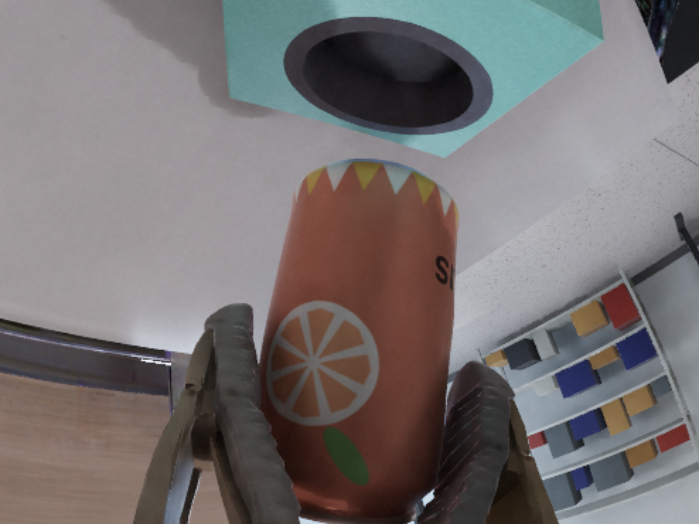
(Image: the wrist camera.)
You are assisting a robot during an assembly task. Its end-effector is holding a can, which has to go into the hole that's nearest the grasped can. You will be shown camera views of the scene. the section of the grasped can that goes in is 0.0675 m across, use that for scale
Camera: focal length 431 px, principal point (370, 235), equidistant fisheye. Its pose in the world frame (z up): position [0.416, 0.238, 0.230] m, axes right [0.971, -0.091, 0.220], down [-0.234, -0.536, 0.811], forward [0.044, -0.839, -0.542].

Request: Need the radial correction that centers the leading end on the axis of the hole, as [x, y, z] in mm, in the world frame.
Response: [-3.3, 20.4, 6.3]
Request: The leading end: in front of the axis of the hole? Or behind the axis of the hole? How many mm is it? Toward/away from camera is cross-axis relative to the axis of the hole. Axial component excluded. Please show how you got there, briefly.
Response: Leading end at (376, 195), hole at (386, 86)
Gap along the axis ≈ 39.2 mm
Pushed straight in, it lands at (393, 113)
Its miss has a component of 24.4 px away from the viewer
Scale that way ≈ 1.16 px/mm
Offset = 24.4 / 1.16 = 21.0 mm
So: Behind, 21.0 mm
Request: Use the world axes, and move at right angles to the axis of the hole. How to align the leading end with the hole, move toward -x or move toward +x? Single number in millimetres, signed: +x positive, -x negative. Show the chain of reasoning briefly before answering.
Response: Move to the right ≈ -5.0 mm, along [0.91, -0.21, 0.37]
Move away from the viewer ≈ -21.0 mm, along [-0.06, -0.92, -0.39]
x: -5.0 × 0.91 + -21.0 × -0.06 = -3.3 mm
So: -3.3
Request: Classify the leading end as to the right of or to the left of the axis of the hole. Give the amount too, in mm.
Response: Right, 5.0 mm
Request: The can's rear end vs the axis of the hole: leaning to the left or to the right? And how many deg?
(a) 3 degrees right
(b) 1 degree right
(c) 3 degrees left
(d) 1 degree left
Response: a
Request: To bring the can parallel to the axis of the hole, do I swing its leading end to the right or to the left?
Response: Right
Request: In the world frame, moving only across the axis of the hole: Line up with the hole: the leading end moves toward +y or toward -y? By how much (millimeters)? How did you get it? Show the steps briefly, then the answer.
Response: Move to the right ≈ -5.0 mm, along [0.91, -0.21, 0.37]
Move away from the viewer ≈ -21.0 mm, along [-0.06, -0.92, -0.39]
y: -5.0 × -0.21 + -21.0 × -0.92 = 20.4 mm
So: +y, 20.4 mm
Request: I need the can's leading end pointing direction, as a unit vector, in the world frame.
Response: [0.35, 0.13, -0.93]
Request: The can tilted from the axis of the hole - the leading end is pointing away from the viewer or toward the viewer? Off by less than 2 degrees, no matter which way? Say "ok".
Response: Away
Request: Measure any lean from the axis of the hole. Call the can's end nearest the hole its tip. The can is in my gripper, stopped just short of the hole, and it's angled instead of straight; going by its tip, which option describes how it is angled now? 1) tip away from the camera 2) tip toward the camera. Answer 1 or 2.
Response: 1
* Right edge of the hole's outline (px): (470, 105)
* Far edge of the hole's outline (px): (379, 123)
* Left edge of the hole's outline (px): (302, 71)
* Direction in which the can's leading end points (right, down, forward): [0.13, -0.90, 0.41]
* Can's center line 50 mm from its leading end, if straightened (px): (352, 316)
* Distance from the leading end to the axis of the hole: 21.6 mm
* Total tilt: 13 degrees
